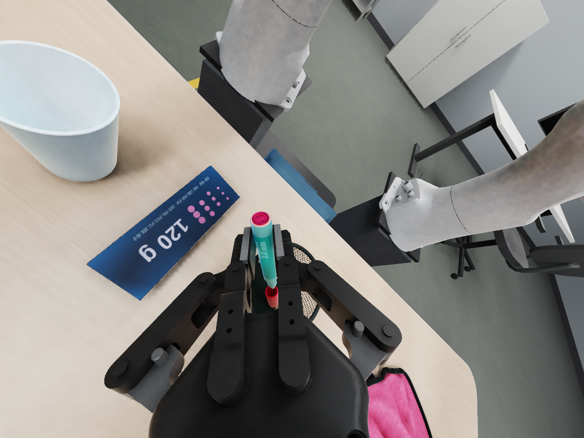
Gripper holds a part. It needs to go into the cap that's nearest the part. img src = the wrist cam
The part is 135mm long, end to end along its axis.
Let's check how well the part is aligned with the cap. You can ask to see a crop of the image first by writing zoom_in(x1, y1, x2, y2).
zoom_in(230, 250, 330, 350)
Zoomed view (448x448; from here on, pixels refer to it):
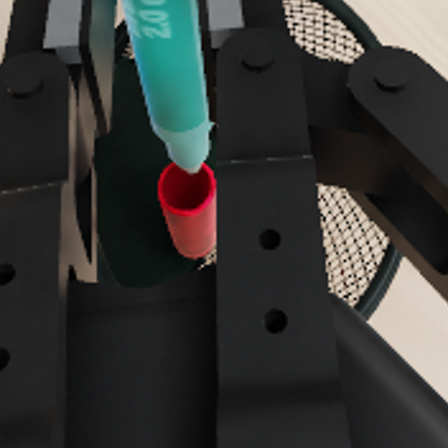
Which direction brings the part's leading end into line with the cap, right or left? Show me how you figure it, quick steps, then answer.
Leading end at (192, 168), cap at (186, 185)
Gap along the axis ≈ 6.8 mm
Pushed straight in, it lands at (194, 178)
Its miss has a component of 8.9 px right
Scale that way ≈ 3.54 px/mm
Offset = 8.9 / 3.54 = 2.5 mm
So: Left
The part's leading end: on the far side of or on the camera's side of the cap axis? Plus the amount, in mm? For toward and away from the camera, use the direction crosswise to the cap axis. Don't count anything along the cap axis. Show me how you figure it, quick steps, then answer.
Leading end at (192, 168), cap at (186, 185)
Gap along the axis ≈ 6.8 mm
Pushed straight in, it lands at (194, 178)
Its miss has a component of 5.9 px away from the camera
Scale that way ≈ 3.44 px/mm
Offset = 5.9 / 3.44 = 1.7 mm
So: Far side, 1.7 mm
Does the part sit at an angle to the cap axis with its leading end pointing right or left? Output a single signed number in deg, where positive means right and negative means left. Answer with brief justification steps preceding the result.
Leading end at (192, 168)
50 mm back along its center line: (178, 89)
If it were straight, that would be at (180, 87)
The difference has a component of 2.4 px left
At about 4.25 px/mm, that's 2.4 / 4.25 = 0.6 mm
Its rear end leans asin(0.6 / 50) = 1° that way, so its leading end points right
So: 1
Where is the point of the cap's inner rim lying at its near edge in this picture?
(190, 210)
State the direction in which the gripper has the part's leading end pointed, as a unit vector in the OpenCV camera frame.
[0.00, 0.64, 0.77]
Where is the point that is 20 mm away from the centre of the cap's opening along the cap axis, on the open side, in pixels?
(181, 157)
